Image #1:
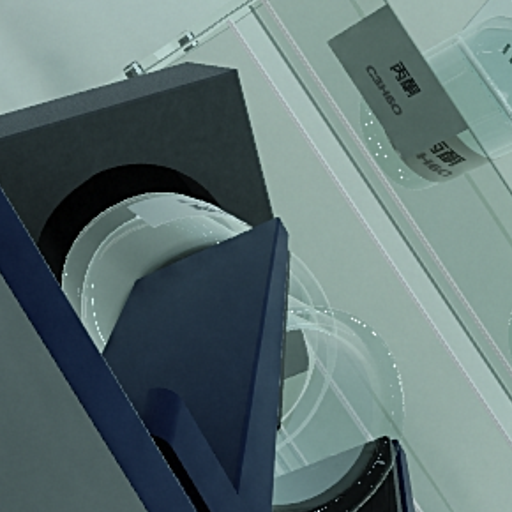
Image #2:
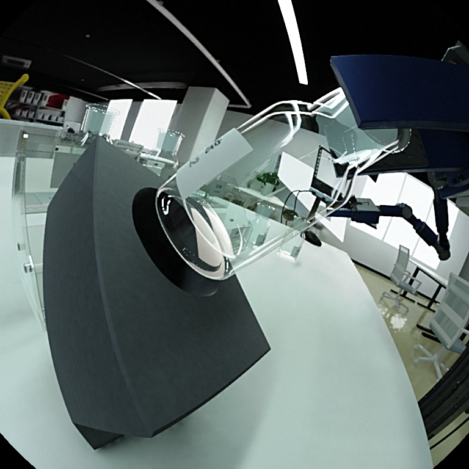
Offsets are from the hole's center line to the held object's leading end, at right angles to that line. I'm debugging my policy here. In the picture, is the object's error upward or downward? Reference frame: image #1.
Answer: Downward

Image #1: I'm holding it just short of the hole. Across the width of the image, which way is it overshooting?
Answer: To the right.

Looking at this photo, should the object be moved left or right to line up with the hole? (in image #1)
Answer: It should be moved left.

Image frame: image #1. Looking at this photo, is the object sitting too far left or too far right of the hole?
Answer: It's sitting too far right.
